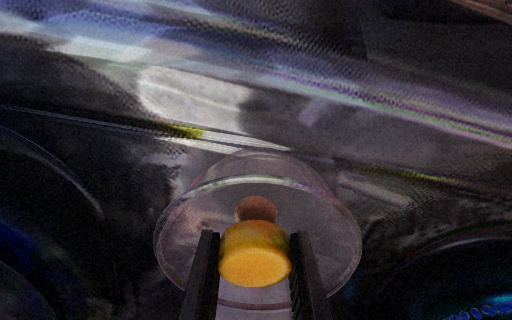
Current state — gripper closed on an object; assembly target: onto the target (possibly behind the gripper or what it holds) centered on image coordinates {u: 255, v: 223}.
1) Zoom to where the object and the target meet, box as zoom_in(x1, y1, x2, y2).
zoom_in(180, 160, 310, 290)
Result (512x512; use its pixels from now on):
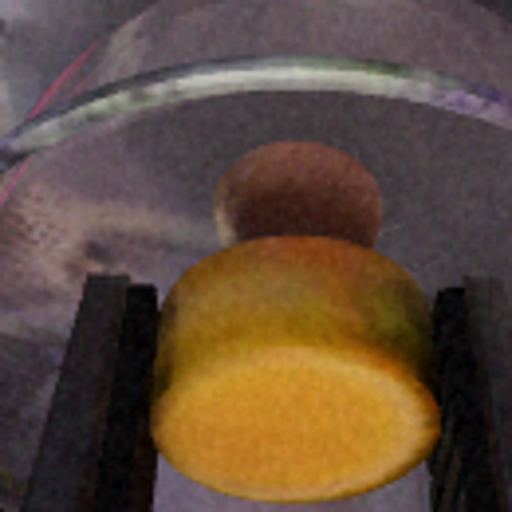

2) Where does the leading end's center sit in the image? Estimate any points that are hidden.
[295, 319]

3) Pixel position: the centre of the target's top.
[298, 250]

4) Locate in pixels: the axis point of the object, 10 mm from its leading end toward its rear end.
[293, 397]

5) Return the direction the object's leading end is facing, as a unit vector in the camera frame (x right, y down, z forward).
[0.02, -0.58, 0.82]

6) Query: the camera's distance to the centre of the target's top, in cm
13.5 cm

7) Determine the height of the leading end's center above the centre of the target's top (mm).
17.0

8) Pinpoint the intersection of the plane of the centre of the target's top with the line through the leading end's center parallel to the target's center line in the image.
[298, 214]

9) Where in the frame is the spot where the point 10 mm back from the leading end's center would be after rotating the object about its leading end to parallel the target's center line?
[293, 394]

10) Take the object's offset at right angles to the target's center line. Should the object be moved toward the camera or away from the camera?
away from the camera

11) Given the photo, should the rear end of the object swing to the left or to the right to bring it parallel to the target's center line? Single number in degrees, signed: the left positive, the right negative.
0.4

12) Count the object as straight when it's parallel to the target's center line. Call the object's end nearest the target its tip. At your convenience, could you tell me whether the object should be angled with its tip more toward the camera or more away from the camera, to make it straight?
Away

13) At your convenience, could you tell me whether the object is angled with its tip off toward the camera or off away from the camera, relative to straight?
Toward
